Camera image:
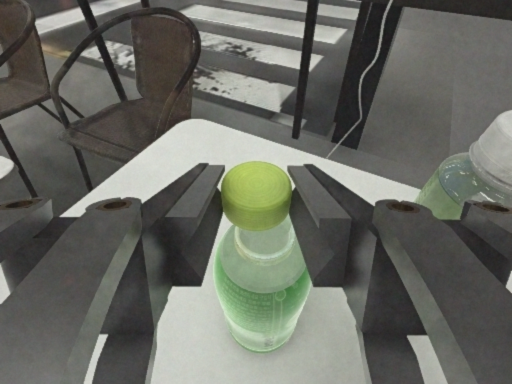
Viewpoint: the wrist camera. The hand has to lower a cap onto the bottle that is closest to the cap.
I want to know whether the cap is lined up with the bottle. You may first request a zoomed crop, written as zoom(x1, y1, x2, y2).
zoom(200, 150, 330, 280)
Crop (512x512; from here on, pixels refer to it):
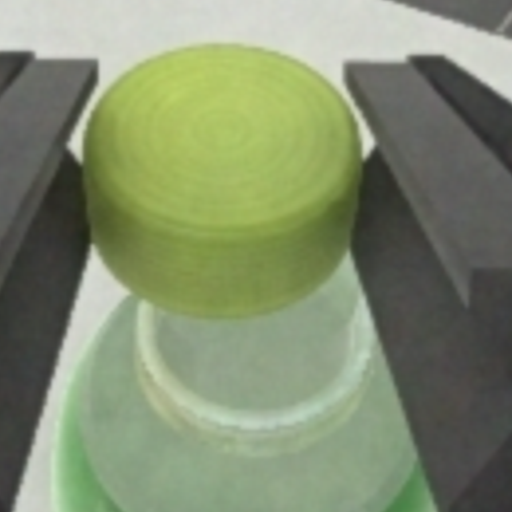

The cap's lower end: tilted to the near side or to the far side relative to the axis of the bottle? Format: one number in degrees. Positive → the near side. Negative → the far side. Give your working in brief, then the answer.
Lower end at [221, 209]
10 mm back along its center line: [222, 148]
If it were straight, that would be at [221, 150]
The difference has a component of 2.0 px to the far side
At about 6.93 px/mm, that's 2.0 / 6.93 = 0.3 mm
Its upper end leans asin(0.3 / 10) = 2° that way, so its lower end points to the near side
Answer: 2

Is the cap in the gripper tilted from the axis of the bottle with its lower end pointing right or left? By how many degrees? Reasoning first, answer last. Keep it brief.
Lower end at [221, 209]
10 mm back along its center line: [222, 148]
If it were straight, that would be at [221, 150]
The difference has a component of 0.4 px right
At about 9.33 px/mm, that's 0.4 / 9.33 = 0.0 mm
Its upper end leans asin(0.0 / 10) = 0° that way
Answer: 0 deg

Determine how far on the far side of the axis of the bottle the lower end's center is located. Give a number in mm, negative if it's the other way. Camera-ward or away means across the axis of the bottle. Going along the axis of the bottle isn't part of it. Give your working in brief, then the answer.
Lower end at [221, 209], bottle at [256, 268]
Gap along the axis ≈ 8.8 mm
Pushed straight on, it lands at [221, 254]
Its miss has a component of 13.3 px to the far side
Scale that way ≈ 6.77 px/mm
Offset = 13.3 / 6.77 = 2.0 mm
Answer: 2.0

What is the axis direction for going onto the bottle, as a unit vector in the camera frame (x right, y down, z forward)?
[0.00, 0.66, 0.75]

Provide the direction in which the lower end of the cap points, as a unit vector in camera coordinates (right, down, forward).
[0.00, 0.68, 0.73]

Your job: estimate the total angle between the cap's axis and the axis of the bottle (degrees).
2 deg
